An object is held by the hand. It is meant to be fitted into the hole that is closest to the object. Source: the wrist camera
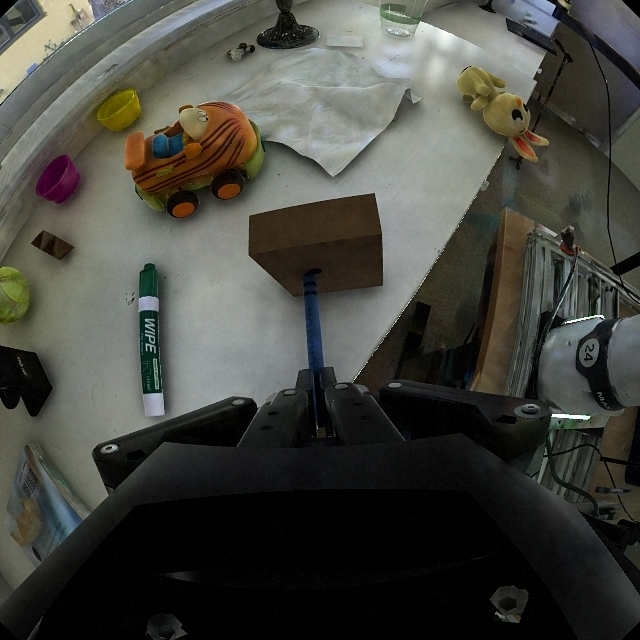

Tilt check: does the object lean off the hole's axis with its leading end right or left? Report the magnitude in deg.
left, 1°
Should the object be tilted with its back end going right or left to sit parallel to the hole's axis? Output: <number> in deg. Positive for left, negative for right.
1
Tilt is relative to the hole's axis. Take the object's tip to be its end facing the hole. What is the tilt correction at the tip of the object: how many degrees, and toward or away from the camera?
10° toward the camera
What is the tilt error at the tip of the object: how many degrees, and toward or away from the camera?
10° away from the camera
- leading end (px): (309, 275)
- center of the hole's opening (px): (314, 271)
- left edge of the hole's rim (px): (306, 271)
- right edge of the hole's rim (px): (322, 270)
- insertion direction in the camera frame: [-0.07, -0.98, 0.21]
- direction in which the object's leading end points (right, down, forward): [-0.08, -0.92, 0.38]
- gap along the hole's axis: 2.4 mm
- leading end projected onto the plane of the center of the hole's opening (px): (308, 271)
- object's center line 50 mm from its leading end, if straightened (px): (315, 362)
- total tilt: 11°
